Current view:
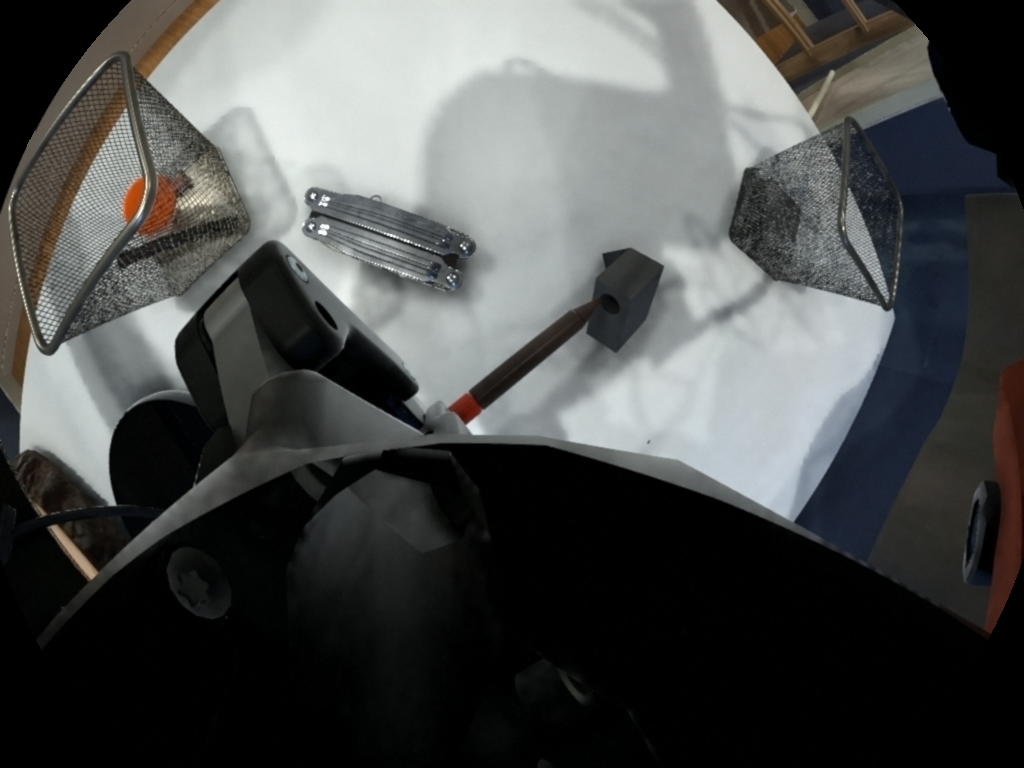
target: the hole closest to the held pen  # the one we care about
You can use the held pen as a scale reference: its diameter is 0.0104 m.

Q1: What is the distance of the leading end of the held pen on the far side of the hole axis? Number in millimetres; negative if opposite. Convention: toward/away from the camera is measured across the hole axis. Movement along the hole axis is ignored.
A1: -3.5
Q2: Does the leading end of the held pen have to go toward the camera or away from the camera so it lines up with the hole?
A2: Away
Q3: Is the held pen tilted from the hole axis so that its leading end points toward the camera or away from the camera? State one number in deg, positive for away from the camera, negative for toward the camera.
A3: -9
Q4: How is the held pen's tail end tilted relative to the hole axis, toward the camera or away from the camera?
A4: Away
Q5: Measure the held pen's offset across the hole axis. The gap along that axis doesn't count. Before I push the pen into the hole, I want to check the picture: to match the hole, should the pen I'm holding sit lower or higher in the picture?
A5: lower
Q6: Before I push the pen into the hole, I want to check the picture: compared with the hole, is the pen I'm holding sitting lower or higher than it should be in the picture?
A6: higher
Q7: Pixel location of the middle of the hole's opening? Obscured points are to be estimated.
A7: x=609, y=304
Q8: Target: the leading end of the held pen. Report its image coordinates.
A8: x=600, y=299
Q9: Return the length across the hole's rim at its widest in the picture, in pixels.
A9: 24 px
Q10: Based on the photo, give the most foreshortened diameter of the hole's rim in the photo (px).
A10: 15 px
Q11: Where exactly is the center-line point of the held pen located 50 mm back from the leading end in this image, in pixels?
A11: x=520, y=364
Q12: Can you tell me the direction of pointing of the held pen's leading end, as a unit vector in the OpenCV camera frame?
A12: [0.75, -0.62, 0.21]
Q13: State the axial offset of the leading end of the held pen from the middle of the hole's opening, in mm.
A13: 5.0 mm
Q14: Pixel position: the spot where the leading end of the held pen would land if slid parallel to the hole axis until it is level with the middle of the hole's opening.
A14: x=606, y=293
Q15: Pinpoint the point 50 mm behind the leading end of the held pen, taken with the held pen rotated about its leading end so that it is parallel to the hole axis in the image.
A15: x=529, y=365
